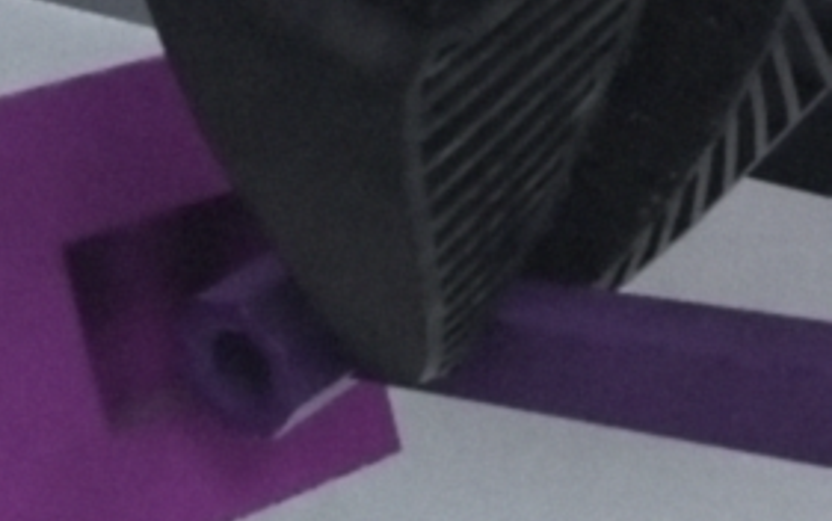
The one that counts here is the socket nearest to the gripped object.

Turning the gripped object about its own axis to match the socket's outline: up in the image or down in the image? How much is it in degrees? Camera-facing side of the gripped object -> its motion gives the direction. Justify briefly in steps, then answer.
Across its leading end, its midline runs from (258, 259) to (276, 343)
Matched to the socket, that would run from (264, 256) to (270, 346)
So it's rolled about 11° down in the image
So: 11° up

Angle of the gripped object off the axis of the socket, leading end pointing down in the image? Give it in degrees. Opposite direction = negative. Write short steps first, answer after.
Leading end at (267, 302)
50 mm back along its center line: (759, 383)
If it were straight, that would be at (742, 222)
The difference has a component of 162.1 px down in the image
At about 13.31 px/mm, that's 162.1 / 13.31 = 12.2 mm
Its tail end leans asin(12.2 / 50) = 14° that way, so its leading end points up in the image
So: -14

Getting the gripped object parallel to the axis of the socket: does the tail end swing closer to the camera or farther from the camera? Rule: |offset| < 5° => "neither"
neither

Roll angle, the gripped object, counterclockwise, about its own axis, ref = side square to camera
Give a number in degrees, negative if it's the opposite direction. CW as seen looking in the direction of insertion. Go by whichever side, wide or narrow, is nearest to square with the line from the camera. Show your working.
Across its leading end, its midline runs from (258, 259) to (276, 343)
Square to the camera, that would run from (275, 256) to (259, 348)
So it's rolled about 32° counterclockwise
So: 32

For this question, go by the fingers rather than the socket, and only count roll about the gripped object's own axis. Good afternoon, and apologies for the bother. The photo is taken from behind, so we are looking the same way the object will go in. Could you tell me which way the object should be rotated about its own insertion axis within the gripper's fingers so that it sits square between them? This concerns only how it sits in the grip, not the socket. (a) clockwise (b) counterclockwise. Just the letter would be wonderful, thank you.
a

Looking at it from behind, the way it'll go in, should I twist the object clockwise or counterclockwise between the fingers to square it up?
clockwise

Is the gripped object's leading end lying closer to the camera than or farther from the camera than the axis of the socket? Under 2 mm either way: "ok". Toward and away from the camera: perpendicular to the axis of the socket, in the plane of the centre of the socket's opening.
ok

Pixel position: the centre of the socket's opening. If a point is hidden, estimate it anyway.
(196, 302)

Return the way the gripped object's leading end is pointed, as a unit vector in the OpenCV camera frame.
[-0.63, -0.18, 0.75]

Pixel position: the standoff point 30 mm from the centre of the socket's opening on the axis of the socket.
(443, 260)

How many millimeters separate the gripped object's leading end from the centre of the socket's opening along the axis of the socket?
8.5 mm

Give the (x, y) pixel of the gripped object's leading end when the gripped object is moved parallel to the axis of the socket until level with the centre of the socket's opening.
(202, 313)
